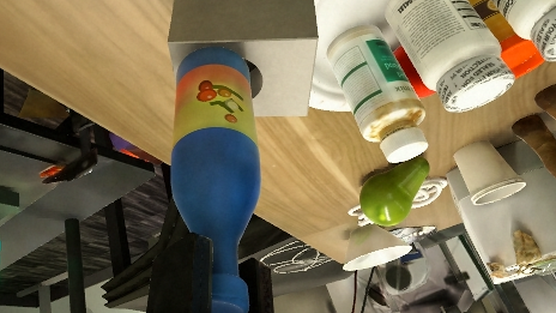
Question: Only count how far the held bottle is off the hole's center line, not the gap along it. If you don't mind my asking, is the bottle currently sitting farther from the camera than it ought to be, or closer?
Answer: closer
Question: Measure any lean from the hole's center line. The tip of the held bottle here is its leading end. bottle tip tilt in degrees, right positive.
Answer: -3.7
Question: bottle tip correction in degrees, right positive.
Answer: 3.7
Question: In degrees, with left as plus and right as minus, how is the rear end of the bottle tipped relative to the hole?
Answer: -3.7°
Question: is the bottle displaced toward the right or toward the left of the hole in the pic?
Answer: toward the left
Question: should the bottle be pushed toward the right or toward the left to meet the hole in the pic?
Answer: toward the right
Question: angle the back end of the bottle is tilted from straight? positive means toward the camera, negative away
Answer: +9.3°
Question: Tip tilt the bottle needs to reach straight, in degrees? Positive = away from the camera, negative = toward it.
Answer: -9.3°
